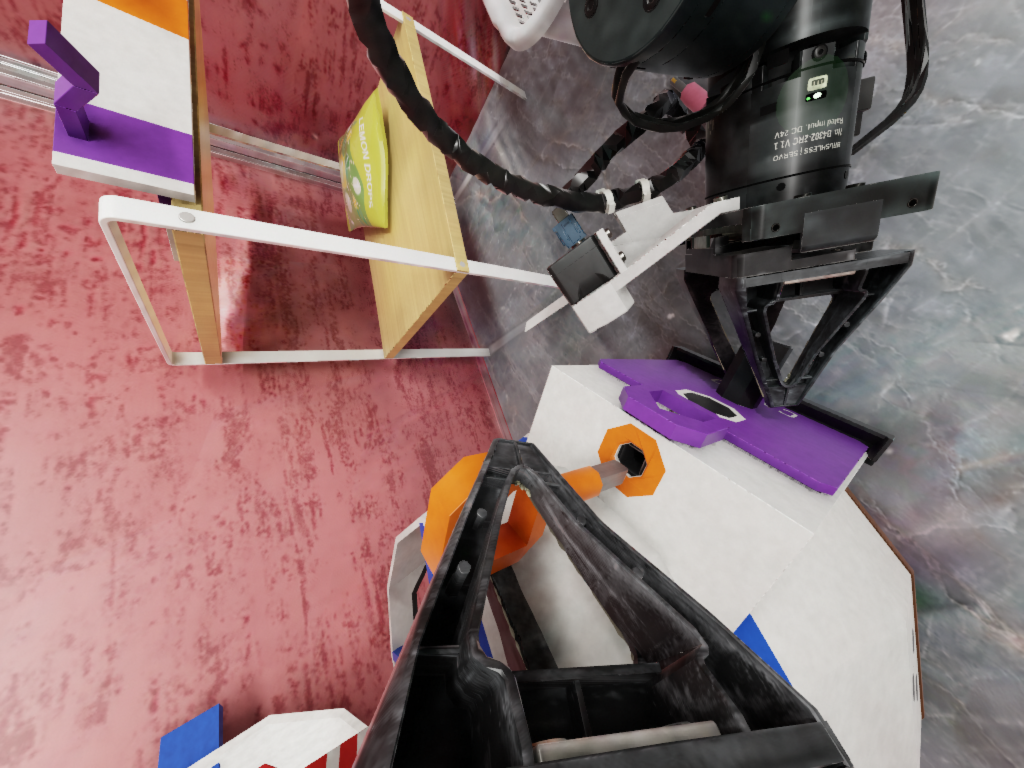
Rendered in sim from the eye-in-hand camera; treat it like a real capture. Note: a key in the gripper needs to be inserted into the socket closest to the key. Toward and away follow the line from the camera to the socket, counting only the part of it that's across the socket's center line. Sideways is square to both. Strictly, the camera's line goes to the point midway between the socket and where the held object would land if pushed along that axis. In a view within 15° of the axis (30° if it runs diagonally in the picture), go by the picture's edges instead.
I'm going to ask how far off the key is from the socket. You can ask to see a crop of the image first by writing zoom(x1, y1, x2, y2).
zoom(570, 410, 670, 510)
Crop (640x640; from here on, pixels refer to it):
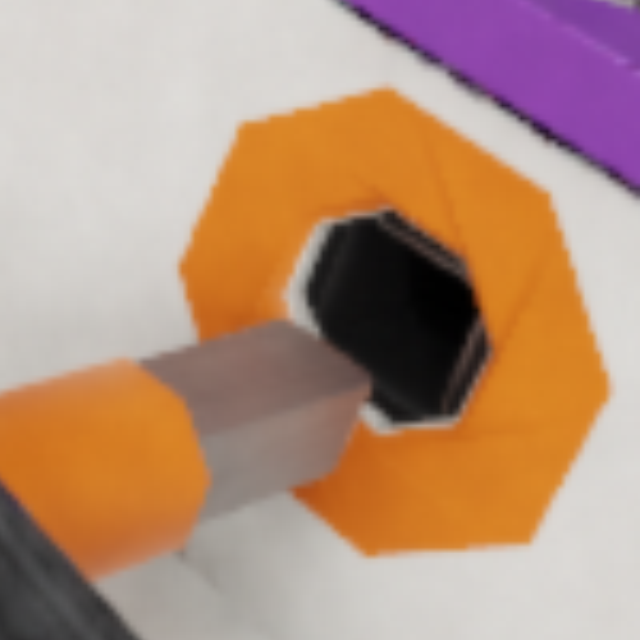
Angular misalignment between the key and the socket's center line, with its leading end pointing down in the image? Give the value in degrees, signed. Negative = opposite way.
0.4
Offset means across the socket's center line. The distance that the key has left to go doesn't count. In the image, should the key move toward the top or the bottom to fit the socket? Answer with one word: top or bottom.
top
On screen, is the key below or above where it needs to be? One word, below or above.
below
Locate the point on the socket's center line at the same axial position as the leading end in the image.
(341, 335)
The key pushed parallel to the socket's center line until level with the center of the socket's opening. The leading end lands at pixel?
(365, 373)
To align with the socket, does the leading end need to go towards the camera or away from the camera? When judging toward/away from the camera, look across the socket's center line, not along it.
Towards
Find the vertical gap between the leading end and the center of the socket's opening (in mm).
4.5 mm
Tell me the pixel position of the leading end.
(330, 386)
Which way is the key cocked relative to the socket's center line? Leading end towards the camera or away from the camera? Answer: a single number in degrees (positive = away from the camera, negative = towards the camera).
-0.9
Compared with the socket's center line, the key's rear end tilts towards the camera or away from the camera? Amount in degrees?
Away, 0.9°
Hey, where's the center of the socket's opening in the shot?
(376, 323)
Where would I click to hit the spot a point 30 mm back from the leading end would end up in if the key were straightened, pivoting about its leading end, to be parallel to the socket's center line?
(53, 484)
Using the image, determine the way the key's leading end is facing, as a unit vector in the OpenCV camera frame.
[0.79, -0.05, 0.62]
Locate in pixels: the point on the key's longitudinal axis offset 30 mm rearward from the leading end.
(47, 483)
